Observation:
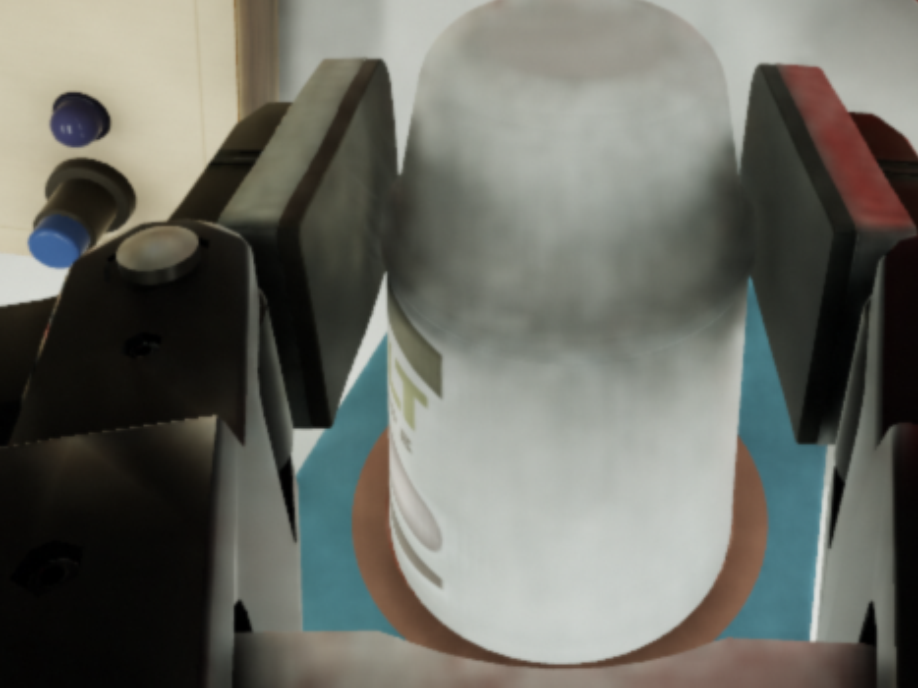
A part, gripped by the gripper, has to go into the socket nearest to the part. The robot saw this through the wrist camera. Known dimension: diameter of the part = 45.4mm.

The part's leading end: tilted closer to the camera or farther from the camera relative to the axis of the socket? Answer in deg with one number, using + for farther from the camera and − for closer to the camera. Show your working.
Leading end at [561, 504]
50 mm back along its center line: [569, 205]
If it were straight, that would be at [566, 202]
The difference has a component of 2.6 px closer to the camera
At about 5.53 px/mm, that's 2.6 / 5.53 = 0.5 mm
Its back end leans asin(0.5 / 50) = 1° that way, so its leading end points farther from the camera
Final answer: 1
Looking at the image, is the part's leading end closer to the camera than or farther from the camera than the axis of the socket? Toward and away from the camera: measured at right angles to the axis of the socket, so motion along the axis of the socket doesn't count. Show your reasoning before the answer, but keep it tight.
Leading end at [561, 504], socket at [560, 494]
Gap along the axis ≈ 2.2 mm
Pushed straight in, it lands at [560, 514]
Its miss has a component of 19.7 px closer to the camera
Scale that way ≈ 6.0 px/mm
Offset = 19.7 / 6.0 = 3.3 mm
Final answer: Closer
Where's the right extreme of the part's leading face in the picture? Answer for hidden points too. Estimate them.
[728, 507]
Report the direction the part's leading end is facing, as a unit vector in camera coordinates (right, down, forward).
[-0.02, 0.80, 0.60]
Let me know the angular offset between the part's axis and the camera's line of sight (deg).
37°
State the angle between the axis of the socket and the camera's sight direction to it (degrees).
38°
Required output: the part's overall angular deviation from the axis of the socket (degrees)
1°
